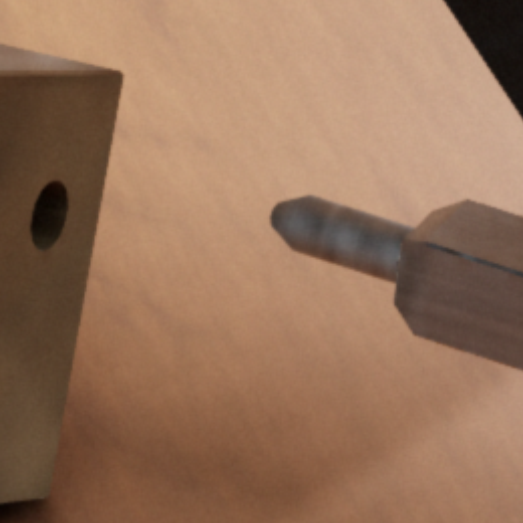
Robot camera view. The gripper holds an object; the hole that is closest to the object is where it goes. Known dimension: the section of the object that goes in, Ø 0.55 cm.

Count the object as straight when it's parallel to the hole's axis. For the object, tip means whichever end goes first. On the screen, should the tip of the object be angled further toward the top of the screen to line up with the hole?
No

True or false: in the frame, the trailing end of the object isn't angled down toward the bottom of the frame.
False

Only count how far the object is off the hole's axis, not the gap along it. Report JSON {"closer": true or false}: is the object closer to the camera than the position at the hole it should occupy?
{"closer": false}

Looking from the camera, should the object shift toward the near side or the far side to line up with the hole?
Near side

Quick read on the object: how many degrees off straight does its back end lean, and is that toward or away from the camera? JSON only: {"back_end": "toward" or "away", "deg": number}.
{"back_end": "away", "deg": 7.1}

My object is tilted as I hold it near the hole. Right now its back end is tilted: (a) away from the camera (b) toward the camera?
a

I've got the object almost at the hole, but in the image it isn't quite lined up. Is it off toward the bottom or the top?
top

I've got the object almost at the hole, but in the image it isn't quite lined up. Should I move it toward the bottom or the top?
bottom
